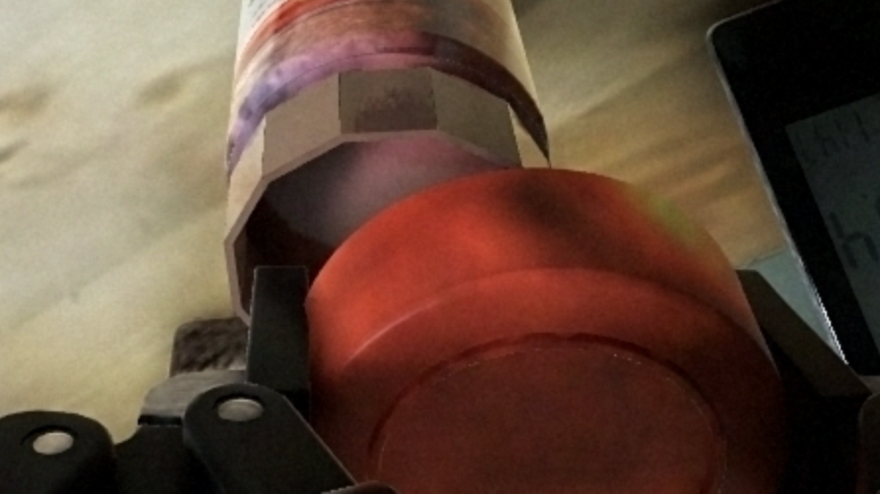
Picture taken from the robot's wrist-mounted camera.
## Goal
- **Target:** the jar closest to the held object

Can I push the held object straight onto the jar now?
Not yet. Swing the held object's rear end 4.0° further from the camera, pivoting on its leading end. Shift the held object 15.4 mm to the left and 3.3 mm further from the camera. Then push it straight on.
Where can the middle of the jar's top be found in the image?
(393, 269)
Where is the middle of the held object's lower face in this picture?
(517, 353)
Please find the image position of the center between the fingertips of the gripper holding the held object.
(492, 318)
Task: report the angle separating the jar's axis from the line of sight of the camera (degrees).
40.6
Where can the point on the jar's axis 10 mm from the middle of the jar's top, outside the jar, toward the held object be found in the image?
(397, 315)
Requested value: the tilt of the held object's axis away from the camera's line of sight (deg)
41.3
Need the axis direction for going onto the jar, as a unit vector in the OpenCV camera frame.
[0.04, -0.56, 0.83]
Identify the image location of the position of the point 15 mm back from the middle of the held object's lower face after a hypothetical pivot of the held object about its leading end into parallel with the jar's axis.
(534, 442)
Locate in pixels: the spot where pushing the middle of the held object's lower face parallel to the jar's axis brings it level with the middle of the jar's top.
(495, 240)
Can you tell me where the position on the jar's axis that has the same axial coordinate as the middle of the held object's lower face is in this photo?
(402, 383)
